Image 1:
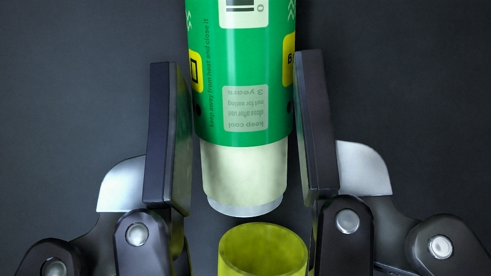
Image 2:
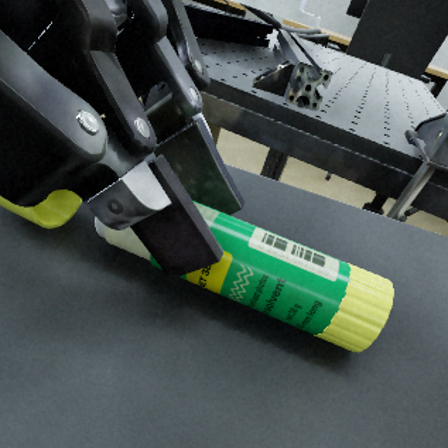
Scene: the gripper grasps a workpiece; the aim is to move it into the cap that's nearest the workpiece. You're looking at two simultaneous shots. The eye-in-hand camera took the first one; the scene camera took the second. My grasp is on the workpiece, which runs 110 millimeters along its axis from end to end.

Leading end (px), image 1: (245, 196)
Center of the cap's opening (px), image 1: (263, 247)
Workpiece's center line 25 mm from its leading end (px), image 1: (243, 126)
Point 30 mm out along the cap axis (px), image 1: (270, 170)
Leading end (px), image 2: (112, 208)
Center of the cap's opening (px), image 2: (60, 192)
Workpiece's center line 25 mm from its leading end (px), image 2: (167, 231)
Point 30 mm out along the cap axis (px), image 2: (124, 224)
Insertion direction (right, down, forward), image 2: [-0.89, -0.44, 0.14]
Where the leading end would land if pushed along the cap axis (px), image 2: (73, 189)
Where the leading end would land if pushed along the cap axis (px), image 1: (241, 243)
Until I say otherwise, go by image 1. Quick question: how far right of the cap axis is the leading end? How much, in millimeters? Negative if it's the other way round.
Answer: -7.5
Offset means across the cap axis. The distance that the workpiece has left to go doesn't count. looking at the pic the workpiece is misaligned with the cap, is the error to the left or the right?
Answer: to the left
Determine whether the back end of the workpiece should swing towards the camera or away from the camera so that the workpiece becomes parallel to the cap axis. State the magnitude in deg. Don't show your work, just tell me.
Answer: 0.4 degrees away
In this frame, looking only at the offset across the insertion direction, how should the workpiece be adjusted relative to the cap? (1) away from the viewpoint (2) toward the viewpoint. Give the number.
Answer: 2
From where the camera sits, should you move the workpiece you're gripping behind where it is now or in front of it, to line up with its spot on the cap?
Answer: In front
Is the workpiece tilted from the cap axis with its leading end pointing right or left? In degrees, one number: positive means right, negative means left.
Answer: 4.5
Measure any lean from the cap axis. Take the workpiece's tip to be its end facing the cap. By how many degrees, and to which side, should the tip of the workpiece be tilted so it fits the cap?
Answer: 4.5° to the left
